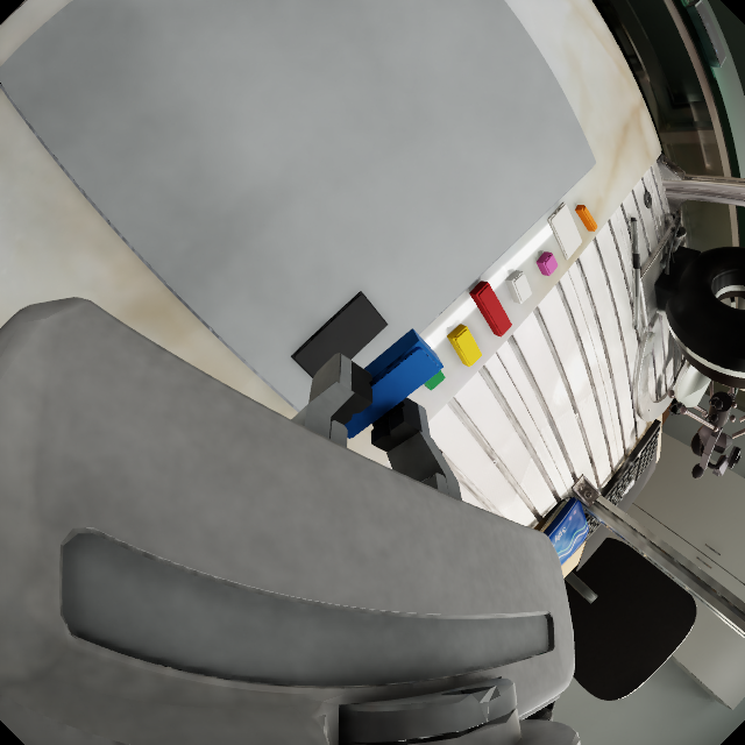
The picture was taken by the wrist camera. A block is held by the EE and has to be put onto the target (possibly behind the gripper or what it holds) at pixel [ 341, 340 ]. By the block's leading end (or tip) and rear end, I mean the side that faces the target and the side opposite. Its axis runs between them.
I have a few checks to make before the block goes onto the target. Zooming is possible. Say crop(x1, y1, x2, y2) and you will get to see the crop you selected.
crop(180, 240, 480, 540)
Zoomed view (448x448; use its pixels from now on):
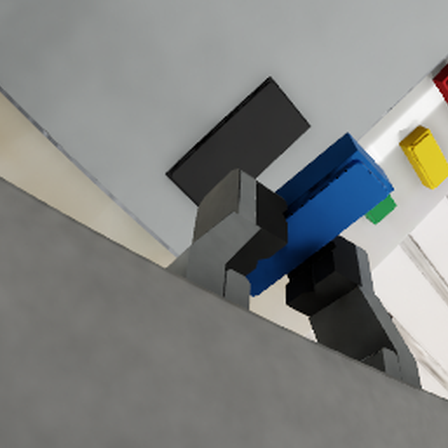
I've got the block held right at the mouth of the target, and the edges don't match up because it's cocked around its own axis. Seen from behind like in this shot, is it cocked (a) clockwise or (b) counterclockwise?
b
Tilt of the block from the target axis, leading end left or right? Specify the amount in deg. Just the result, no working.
right, 12 deg
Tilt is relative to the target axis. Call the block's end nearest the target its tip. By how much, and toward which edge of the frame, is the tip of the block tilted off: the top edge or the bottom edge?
13° toward the top edge
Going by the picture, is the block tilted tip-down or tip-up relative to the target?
tip-up
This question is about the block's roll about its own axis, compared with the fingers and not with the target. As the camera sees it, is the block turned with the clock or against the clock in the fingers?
with
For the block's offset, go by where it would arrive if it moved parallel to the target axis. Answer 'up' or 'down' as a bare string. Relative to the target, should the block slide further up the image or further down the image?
down
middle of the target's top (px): (241, 150)
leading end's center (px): (295, 208)
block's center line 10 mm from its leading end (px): (301, 231)
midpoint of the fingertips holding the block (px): (285, 221)
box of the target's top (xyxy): [168, 79, 310, 219]
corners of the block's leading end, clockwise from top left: (209, 245), (347, 131), (383, 170), (250, 274)
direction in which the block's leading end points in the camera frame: [-0.15, -0.55, 0.82]
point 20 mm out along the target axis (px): (255, 162)
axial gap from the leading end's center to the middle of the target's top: 99.8 mm
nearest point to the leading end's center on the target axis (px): (344, 237)
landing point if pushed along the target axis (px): (207, 129)
